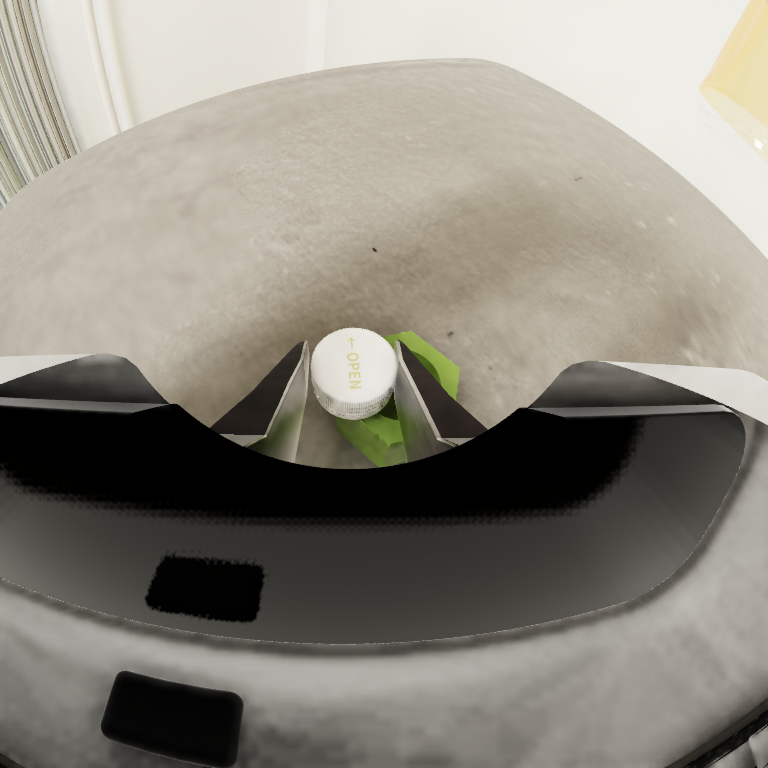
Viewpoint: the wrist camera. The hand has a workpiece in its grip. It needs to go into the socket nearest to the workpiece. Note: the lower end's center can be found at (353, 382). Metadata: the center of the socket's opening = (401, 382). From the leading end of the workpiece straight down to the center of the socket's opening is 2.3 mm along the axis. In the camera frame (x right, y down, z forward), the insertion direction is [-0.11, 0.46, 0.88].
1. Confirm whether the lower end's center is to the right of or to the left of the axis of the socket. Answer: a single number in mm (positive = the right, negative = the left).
-18

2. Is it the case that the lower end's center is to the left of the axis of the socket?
Yes

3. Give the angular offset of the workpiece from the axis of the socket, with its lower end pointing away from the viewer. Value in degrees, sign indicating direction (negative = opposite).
1

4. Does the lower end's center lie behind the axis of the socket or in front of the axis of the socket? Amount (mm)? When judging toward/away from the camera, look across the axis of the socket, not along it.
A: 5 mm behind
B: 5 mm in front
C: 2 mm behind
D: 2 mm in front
B

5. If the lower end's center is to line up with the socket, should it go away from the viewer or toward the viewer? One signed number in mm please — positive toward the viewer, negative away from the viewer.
-5

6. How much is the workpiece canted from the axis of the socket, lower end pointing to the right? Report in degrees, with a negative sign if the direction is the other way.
0
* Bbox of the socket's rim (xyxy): [360, 348, 440, 420]
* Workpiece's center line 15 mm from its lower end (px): (354, 362)
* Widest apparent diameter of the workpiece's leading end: 80 px
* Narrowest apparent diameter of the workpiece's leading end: 71 px
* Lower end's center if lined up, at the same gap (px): (402, 380)
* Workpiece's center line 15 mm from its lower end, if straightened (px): (354, 361)
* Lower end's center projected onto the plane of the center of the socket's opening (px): (353, 385)
